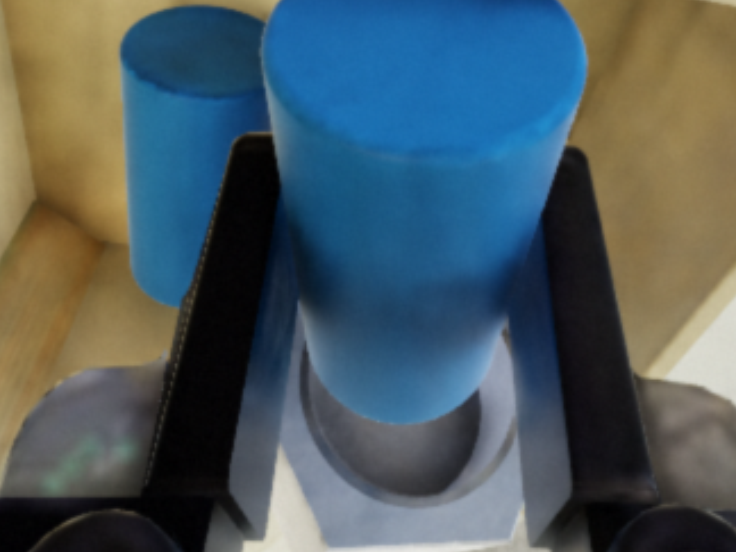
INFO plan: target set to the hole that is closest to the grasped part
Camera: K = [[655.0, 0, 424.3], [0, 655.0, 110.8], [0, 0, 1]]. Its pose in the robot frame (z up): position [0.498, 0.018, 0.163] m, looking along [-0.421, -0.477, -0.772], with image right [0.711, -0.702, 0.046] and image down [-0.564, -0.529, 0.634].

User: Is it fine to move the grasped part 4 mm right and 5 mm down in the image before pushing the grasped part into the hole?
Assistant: Not yet. Tilt the grasped part's tail end 11 deg right and 7 deg down in the image, pivoting on its leading end. Then make that move, and guide it straight in.

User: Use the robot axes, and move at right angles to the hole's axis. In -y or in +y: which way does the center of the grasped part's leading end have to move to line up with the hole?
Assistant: -y

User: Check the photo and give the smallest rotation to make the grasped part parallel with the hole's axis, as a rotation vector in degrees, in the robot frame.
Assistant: [6, -4, -11]

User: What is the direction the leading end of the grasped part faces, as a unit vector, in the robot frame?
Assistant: [-0.74, -0.67, -0.13]

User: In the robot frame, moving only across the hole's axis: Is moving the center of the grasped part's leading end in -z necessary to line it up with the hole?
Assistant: no

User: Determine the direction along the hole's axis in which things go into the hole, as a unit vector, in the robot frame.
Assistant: [-0.83, -0.50, -0.25]
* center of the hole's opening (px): (415, 374)
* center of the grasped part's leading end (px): (401, 327)
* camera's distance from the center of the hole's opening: 11.5 cm
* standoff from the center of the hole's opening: 8 mm
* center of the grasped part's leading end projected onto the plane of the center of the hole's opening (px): (391, 342)
